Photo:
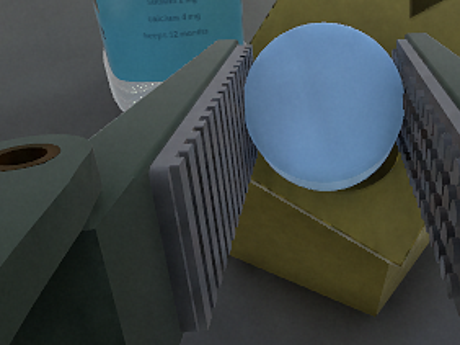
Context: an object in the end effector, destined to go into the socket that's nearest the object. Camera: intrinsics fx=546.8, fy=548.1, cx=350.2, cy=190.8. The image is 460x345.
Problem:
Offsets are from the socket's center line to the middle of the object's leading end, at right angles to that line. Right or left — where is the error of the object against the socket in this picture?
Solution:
Left
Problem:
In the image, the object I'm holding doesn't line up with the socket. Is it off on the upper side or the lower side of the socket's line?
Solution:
lower
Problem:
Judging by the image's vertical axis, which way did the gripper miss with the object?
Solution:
Down
